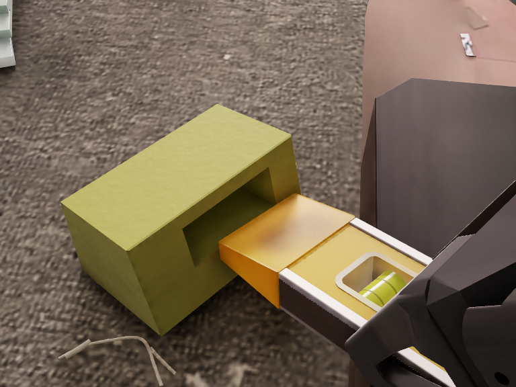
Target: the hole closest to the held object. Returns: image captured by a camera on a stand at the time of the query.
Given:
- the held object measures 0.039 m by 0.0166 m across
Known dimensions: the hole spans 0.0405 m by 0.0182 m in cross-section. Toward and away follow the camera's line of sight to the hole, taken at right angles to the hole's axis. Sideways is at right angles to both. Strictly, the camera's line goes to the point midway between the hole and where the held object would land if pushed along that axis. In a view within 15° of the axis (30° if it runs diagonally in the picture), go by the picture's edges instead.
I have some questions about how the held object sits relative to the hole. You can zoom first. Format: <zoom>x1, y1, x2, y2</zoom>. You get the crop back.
<zoom>170, 80, 460, 370</zoom>
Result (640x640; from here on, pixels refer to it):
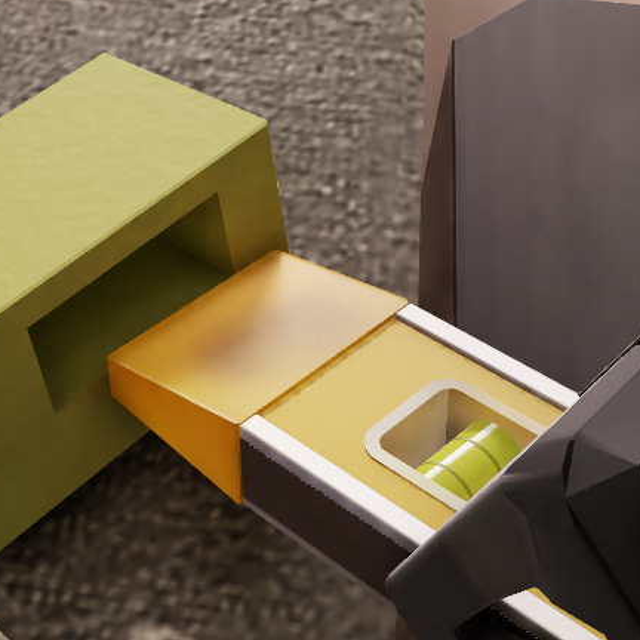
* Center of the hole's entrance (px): (137, 300)
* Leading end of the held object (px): (194, 318)
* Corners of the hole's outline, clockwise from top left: (26, 328), (217, 191), (234, 276), (54, 413)
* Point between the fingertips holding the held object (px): (509, 524)
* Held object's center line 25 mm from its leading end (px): (304, 386)
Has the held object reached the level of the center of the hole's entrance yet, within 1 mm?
Yes
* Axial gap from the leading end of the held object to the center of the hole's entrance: 0.6 mm
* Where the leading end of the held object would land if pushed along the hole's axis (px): (192, 317)
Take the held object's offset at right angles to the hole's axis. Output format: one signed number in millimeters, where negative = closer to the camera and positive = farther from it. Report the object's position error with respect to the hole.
14.2
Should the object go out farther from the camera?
No
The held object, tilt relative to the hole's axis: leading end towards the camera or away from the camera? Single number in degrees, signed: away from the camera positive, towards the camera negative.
-2.9
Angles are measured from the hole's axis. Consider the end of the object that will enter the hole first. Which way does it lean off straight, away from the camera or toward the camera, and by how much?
Toward the camera, 2.9°
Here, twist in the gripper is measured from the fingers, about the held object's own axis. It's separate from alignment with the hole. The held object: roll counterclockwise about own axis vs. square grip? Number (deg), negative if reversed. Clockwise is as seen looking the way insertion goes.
-5.4
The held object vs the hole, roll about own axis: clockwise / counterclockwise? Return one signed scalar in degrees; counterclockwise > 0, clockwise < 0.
-6.2
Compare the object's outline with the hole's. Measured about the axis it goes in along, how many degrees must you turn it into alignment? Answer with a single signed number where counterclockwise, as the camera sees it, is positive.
+6.2 degrees
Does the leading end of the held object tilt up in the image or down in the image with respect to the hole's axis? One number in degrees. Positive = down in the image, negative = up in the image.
-2.0
